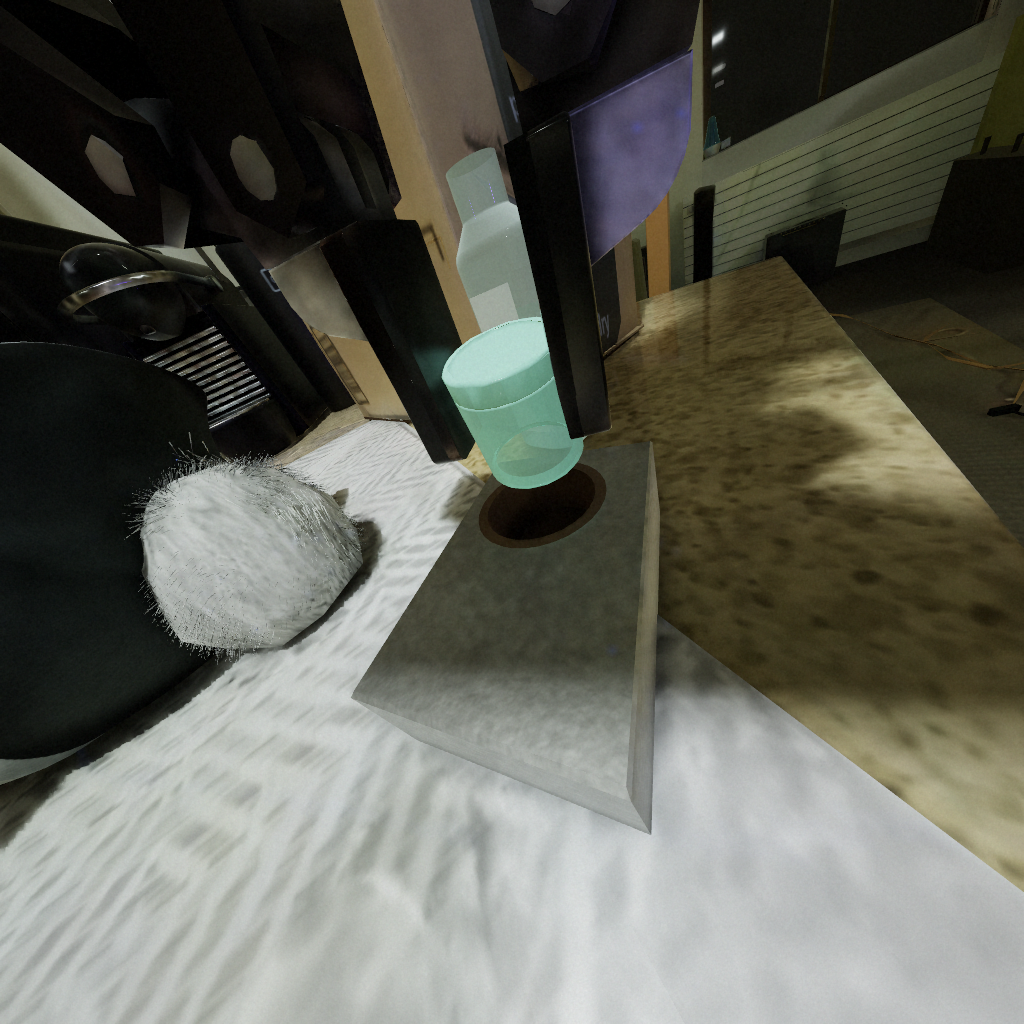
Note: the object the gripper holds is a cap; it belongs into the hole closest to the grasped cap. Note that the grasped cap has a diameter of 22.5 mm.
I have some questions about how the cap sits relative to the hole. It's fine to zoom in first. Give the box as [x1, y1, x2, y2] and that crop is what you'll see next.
[390, 300, 700, 610]
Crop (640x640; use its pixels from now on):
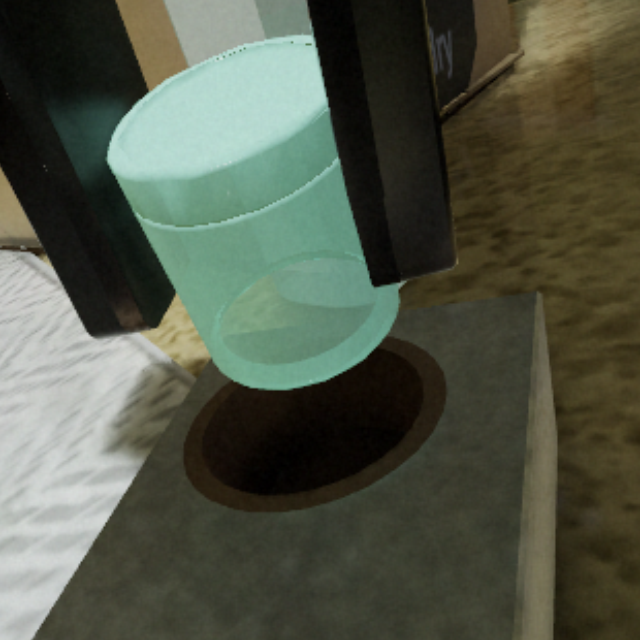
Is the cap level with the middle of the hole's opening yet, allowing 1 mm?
No
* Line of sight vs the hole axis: 55 degrees
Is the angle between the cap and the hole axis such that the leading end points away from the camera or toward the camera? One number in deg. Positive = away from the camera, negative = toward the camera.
12
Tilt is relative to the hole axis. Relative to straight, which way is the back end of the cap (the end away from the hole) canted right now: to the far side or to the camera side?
Camera side
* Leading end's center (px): (301, 317)
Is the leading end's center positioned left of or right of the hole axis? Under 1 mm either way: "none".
Right
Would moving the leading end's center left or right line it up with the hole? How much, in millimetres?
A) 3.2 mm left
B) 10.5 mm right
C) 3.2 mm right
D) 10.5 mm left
A
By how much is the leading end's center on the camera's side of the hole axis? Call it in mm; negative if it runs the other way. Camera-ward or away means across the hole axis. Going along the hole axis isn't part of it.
-2.0
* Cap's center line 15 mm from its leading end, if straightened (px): (256, 192)
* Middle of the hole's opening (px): (307, 412)
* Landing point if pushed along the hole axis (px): (328, 394)
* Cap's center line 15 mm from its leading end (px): (259, 205)
